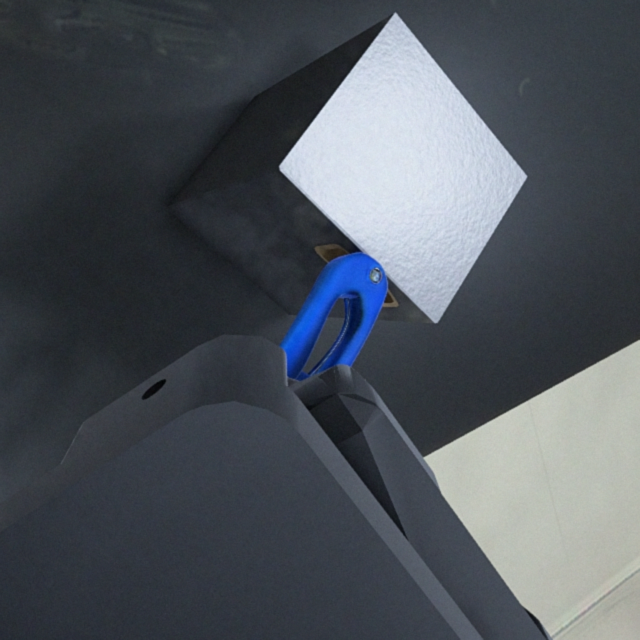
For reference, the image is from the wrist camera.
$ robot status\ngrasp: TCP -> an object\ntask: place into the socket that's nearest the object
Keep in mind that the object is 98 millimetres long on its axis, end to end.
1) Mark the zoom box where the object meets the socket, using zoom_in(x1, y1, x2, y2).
zoom_in(190, 60, 520, 390)
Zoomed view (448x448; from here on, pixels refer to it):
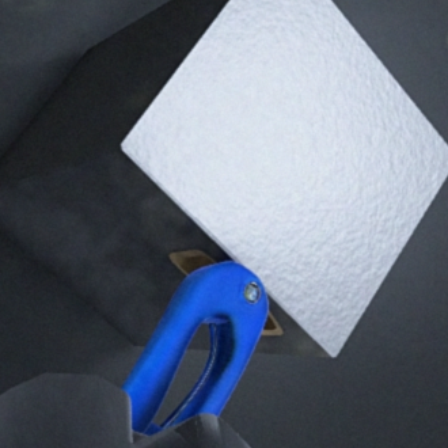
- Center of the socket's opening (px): [229, 294]
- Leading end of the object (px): [243, 273]
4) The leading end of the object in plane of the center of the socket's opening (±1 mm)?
Yes
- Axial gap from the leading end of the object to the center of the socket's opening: 1 mm
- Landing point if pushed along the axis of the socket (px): [245, 270]
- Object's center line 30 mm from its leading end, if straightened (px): [158, 399]
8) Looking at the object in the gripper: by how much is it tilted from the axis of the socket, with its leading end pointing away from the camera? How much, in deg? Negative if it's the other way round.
6
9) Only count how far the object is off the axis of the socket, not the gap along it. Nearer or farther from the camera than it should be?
nearer
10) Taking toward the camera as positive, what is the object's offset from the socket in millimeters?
15 mm
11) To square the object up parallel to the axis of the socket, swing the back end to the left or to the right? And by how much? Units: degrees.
Left, 4°
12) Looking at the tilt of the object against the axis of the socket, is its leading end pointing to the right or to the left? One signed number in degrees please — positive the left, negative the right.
4
